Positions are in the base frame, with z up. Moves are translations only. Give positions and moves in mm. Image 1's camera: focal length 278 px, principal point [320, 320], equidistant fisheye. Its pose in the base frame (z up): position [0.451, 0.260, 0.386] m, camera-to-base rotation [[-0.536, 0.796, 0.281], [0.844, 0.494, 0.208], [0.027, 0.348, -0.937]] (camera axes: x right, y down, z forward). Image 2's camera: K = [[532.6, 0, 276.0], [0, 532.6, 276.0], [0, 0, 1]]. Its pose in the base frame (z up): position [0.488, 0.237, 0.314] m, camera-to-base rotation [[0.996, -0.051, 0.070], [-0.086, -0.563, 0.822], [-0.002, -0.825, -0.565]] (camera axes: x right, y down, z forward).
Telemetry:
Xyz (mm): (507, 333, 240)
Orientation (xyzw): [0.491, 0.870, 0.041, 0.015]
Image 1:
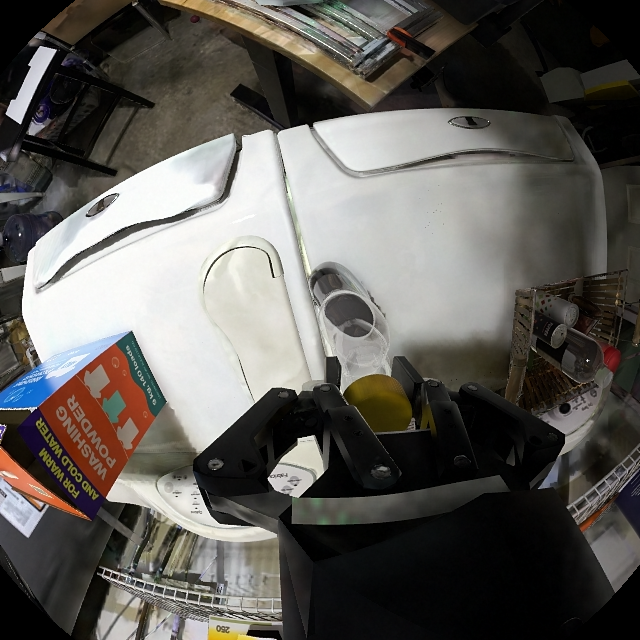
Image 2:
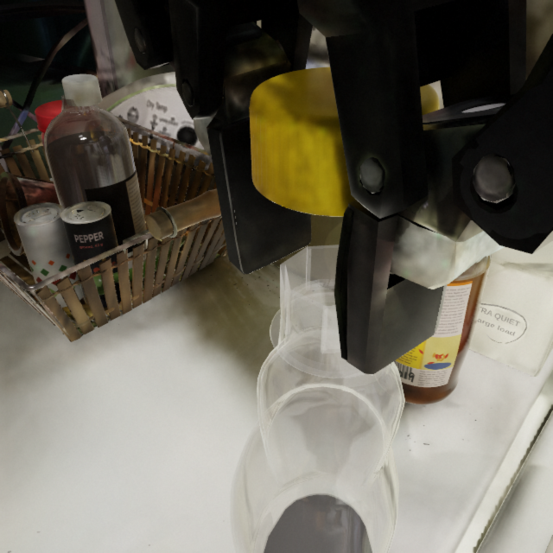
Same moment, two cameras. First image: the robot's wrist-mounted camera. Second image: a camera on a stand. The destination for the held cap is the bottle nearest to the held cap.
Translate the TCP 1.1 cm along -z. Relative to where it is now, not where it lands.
(0, 0, -11)

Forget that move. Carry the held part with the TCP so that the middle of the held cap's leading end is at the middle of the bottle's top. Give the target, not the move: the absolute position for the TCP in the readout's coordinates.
(510, 342, 210)
